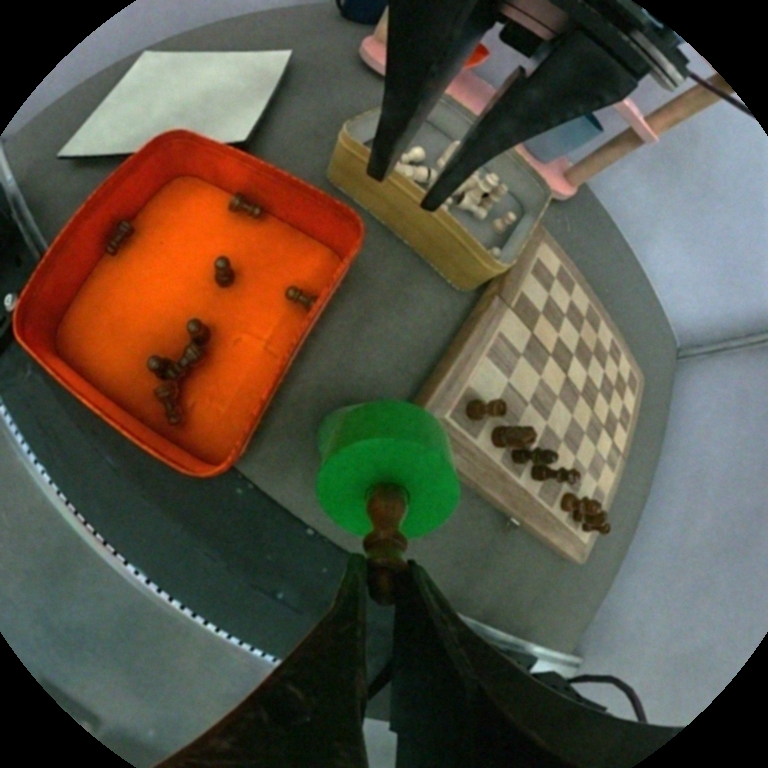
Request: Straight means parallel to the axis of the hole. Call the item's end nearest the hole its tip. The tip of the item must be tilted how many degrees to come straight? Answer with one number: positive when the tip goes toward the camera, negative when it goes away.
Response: +6°
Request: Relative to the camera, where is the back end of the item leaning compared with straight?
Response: Toward the camera
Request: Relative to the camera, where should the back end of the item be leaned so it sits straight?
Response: Away from the camera
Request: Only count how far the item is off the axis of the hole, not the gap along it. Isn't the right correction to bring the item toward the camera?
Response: No
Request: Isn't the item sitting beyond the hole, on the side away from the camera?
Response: No
